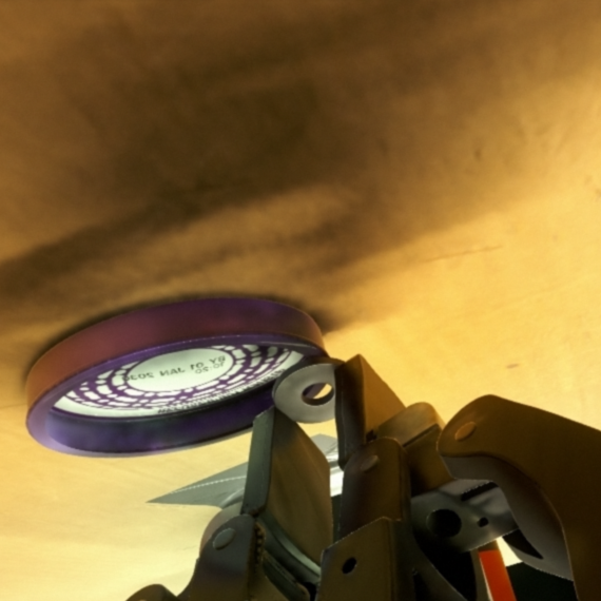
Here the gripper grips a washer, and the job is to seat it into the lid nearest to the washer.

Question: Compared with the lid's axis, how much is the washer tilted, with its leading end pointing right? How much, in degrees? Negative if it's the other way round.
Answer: 2.1
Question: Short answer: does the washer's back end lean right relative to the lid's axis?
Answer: no
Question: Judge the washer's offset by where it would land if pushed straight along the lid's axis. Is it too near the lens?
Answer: Yes
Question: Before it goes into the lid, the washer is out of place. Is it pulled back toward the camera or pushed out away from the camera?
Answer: Pulled back
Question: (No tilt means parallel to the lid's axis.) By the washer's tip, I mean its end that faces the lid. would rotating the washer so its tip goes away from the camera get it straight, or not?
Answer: no
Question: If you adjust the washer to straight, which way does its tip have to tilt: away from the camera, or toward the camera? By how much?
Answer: Toward the camera, 22.3 degrees
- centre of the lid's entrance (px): (186, 403)
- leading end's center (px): (316, 387)
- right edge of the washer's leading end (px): (359, 378)
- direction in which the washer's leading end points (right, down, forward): [-0.22, -0.66, 0.72]
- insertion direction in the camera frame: [-0.25, -0.88, 0.40]
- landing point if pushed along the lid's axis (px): (311, 370)
